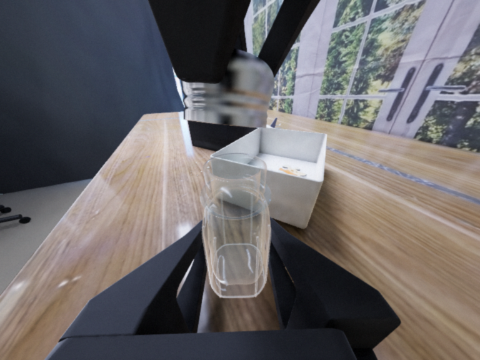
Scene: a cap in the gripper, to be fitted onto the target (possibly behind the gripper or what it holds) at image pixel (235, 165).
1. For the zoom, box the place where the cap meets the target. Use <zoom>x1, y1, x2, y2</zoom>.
<zoom>110, 20, 320, 230</zoom>
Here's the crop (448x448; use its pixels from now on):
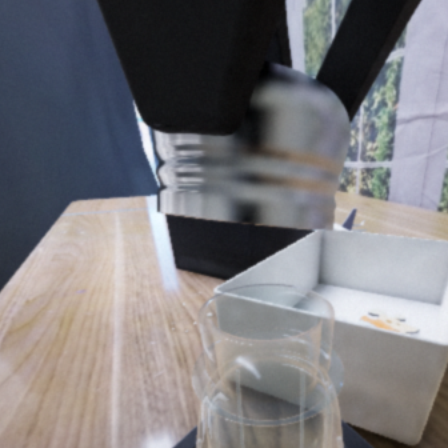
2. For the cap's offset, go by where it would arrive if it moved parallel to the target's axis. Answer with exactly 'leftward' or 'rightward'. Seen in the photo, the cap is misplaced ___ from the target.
leftward
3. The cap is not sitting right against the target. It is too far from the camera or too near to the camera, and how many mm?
Too far from the camera, by 2 mm.
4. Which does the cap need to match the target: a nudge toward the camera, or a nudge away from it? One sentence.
It needs a nudge toward the camera.
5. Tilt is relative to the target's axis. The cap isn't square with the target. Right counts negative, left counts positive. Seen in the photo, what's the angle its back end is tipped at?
-7.1°
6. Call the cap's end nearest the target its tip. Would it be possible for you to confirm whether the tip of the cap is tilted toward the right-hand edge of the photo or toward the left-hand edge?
It is tilted toward the left-hand edge.
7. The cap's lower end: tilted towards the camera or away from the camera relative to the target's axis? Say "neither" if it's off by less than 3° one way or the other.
towards
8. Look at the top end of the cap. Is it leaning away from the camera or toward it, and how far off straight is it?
Away from the camera, 10.5 degrees
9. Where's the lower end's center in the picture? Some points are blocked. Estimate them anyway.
(248, 221)
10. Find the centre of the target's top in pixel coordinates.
(266, 309)
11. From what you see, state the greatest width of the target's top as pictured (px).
136 px
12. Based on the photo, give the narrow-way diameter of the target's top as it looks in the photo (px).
63 px
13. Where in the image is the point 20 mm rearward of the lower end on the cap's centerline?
(255, 97)
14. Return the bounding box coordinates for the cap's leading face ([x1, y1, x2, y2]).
[156, 212, 333, 231]
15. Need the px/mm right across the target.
4.5
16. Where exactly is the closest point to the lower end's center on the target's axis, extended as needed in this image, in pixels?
(264, 223)
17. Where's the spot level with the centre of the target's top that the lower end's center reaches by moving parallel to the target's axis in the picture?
(252, 305)
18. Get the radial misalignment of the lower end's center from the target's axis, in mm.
4 mm
